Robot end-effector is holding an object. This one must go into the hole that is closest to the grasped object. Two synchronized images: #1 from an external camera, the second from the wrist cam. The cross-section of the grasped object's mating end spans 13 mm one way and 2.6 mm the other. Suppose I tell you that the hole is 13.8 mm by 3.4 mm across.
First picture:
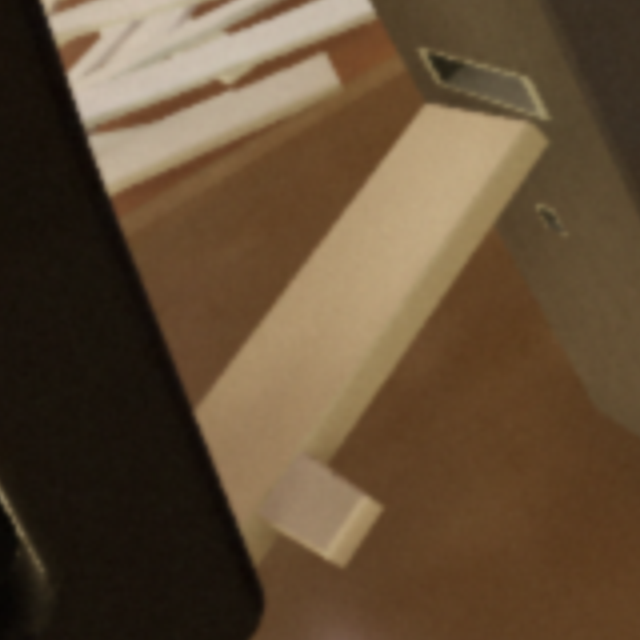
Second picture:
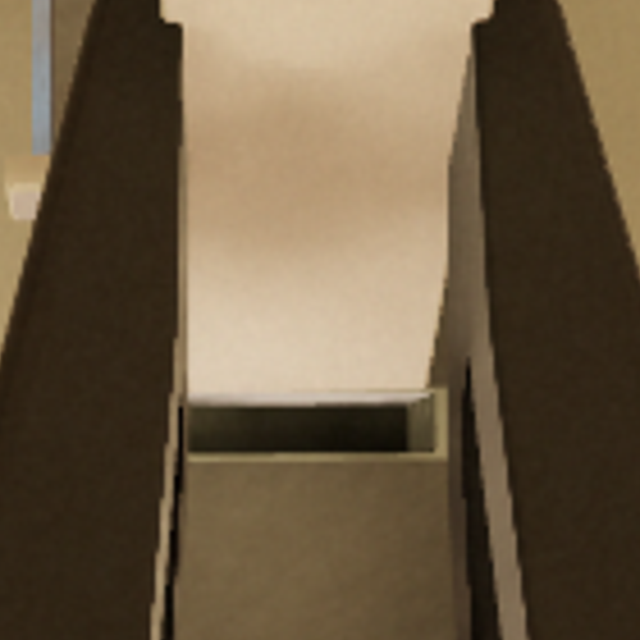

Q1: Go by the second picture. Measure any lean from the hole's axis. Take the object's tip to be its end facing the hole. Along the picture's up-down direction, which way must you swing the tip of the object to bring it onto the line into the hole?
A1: Upward
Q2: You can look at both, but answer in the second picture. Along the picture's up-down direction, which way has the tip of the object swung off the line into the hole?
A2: Downward
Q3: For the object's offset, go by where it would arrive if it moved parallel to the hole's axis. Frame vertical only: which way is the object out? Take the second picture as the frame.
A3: Toward the top
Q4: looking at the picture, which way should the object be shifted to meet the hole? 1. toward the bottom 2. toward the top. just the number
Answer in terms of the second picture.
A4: 1
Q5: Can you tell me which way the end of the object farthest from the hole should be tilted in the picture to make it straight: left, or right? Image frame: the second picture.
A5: Right
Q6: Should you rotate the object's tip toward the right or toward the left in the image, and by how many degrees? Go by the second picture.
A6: Toward the left, 5.8°
